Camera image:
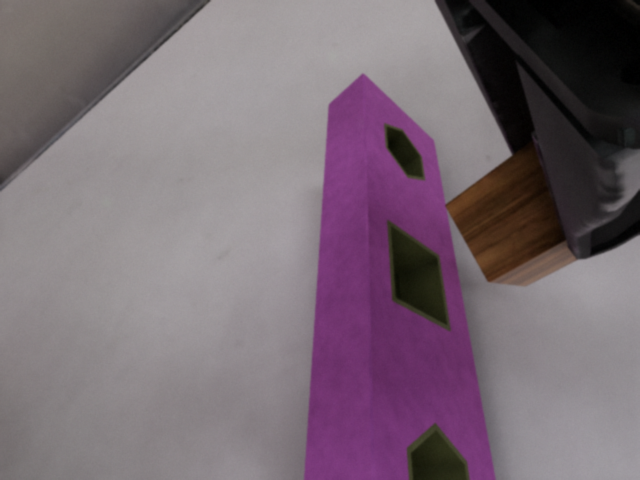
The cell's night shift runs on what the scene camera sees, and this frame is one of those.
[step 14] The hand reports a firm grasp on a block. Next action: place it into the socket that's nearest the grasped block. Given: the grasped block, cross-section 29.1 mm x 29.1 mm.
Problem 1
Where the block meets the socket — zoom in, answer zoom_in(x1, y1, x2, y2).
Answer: zoom_in(350, 170, 640, 460)
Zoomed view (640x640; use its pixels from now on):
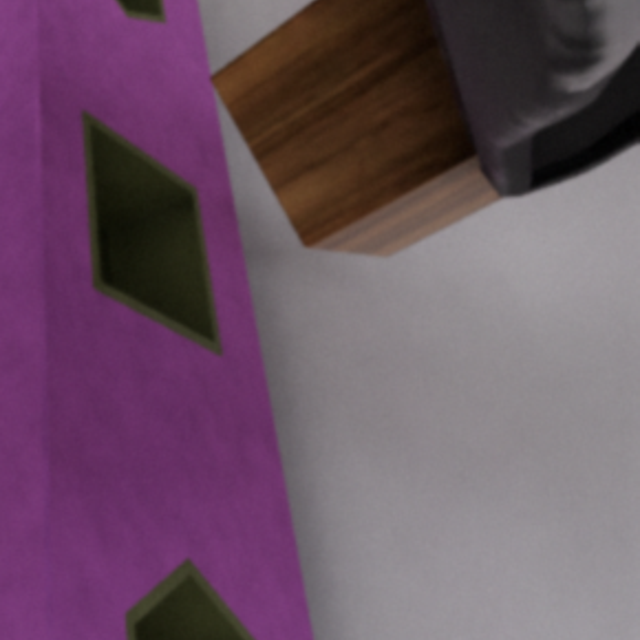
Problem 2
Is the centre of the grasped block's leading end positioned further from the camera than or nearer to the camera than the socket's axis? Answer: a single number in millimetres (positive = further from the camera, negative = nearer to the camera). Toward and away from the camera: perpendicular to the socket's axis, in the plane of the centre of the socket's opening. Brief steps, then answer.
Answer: Leading end at (298, 170), socket at (151, 232)
Gap along the axis ≈ 26.8 mm
Pushed straight in, it lands at (152, 231)
Its miss has a component of 1.2 px further from the camera
Scale that way ≈ 2.78 px/mm
Offset = 1.2 / 2.78 = 0.4 mm
=> 0.4
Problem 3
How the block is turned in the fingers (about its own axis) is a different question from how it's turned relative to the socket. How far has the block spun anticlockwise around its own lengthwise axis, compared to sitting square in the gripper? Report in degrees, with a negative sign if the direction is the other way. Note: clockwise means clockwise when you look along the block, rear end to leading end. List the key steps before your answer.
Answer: Across its leading end, its midline runs from (253, 93) to (348, 254)
Square in the fingers, that would run from (262, 97) to (340, 252)
So it's rolled about 10° anticlockwise
=> 10
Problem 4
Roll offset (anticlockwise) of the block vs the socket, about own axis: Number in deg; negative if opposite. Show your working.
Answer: Across its leading end, its midline runs from (253, 93) to (348, 254)
Matched to the socket, that would run from (270, 102) to (331, 248)
So it's rolled about 19° anticlockwise
=> 19
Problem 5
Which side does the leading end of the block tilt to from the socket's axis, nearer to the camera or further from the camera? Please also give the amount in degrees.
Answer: nearer, 1 degree
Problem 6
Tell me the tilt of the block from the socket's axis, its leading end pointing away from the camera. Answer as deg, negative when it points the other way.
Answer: -1
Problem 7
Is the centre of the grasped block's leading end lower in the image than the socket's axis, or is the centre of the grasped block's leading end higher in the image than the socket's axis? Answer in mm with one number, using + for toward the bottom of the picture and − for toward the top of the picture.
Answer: -0.1
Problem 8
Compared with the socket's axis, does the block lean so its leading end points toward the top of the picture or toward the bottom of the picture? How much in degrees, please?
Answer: down, 9 degrees
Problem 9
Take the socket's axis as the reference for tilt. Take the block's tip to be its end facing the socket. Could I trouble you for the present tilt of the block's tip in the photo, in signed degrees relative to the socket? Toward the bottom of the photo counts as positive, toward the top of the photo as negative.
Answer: +9°
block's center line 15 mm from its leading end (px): (389, 114)
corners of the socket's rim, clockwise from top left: (89, 122), (192, 193), (214, 342), (100, 281)
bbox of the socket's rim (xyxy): [89, 122, 214, 342]
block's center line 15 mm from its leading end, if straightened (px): (397, 128)
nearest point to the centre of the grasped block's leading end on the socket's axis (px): (297, 170)
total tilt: 9 degrees
